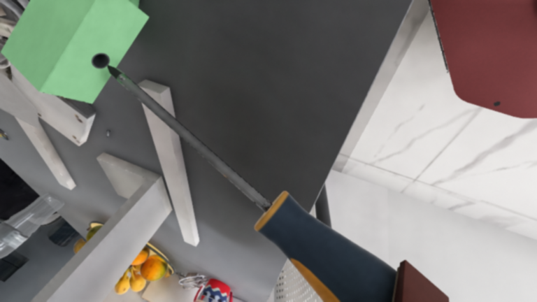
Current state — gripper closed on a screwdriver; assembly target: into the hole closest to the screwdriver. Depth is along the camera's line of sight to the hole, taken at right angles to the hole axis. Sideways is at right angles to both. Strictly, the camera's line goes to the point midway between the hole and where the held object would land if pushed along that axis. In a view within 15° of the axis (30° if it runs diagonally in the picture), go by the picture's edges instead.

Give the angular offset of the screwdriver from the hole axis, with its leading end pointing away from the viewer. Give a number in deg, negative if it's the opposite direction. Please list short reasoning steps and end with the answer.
If it were straight, the screwdriver would be seen about 43° from end-on
It's seen about 47° from end-on
Its tail end leans 47 - 43 = 4° away from the viewer, so its leading end points toward the viewer
Answer: -4
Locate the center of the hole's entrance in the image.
[100, 60]
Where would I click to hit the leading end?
[108, 65]
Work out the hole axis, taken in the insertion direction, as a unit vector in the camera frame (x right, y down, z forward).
[-0.75, -0.63, 0.19]
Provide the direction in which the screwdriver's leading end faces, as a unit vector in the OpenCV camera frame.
[-0.76, -0.64, 0.11]
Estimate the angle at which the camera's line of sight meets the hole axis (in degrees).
41°
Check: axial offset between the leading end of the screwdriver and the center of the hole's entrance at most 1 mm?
no
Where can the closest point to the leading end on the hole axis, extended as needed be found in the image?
[107, 66]
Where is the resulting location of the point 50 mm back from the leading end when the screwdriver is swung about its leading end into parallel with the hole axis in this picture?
[162, 115]
